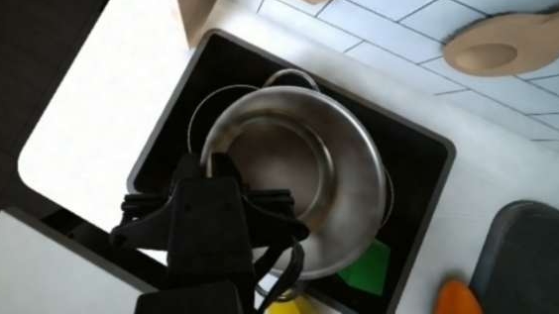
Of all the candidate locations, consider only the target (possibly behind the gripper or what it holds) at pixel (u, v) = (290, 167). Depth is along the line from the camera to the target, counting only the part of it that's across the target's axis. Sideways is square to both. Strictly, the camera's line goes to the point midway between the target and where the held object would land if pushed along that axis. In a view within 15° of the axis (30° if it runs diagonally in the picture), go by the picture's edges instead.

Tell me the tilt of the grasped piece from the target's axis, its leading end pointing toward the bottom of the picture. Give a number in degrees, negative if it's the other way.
7
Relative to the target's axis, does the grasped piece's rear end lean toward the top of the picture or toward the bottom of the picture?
Up
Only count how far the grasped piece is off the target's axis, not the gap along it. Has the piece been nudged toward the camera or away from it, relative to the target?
Toward it
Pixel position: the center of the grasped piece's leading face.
(270,171)
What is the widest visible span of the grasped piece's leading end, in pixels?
122
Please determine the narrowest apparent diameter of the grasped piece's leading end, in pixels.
112
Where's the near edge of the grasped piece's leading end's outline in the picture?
(218,145)
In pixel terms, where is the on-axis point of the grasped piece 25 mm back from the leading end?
(279,172)
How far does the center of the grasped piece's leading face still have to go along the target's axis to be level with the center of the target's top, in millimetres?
Unclear from this far: about 18 to 46 mm. A closer look would help.
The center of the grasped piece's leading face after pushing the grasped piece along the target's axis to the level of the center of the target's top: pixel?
(262,166)
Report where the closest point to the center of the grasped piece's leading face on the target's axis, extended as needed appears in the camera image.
(302,172)
